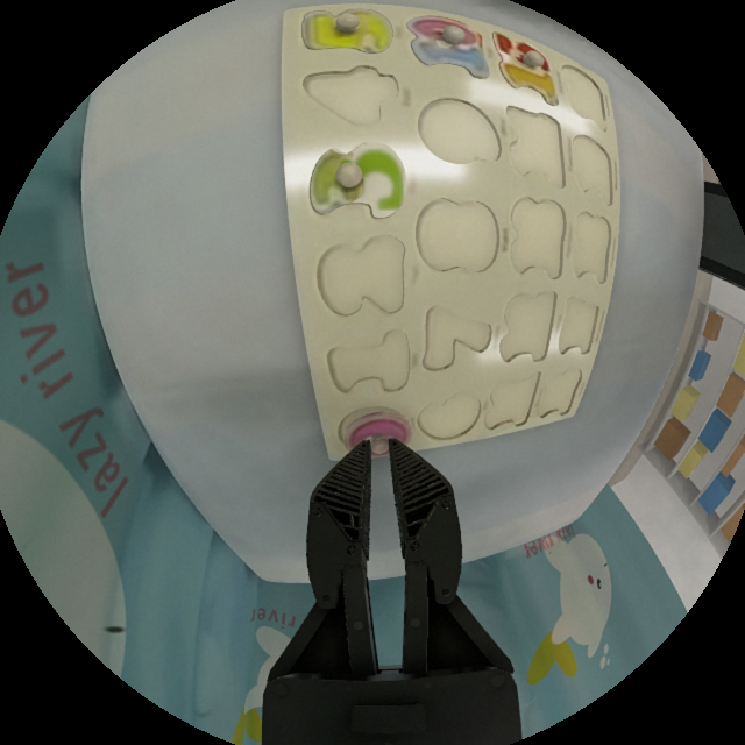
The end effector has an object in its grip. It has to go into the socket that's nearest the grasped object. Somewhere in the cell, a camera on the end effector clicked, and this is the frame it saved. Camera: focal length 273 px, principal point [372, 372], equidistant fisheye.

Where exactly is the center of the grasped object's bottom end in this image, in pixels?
[378, 435]
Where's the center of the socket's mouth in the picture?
[372, 430]
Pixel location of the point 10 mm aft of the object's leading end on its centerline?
[381, 446]
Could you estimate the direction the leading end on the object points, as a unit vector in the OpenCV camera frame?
[-0.15, -0.54, 0.83]
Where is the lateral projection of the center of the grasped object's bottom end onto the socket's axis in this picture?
[373, 436]
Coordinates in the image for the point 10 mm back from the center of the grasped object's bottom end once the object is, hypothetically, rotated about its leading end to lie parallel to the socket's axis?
[380, 446]
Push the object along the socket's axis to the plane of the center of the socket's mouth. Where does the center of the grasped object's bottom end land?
[377, 429]
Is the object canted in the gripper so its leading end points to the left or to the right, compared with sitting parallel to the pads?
left
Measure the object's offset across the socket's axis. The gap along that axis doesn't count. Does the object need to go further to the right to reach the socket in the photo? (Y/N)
N
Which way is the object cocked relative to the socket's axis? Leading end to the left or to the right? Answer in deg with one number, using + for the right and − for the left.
-1
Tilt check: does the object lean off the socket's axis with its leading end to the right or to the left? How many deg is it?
1° left
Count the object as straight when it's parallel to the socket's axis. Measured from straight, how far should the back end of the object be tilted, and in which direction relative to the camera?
3°, toward the camera
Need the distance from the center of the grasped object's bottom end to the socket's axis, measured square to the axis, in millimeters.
3.3
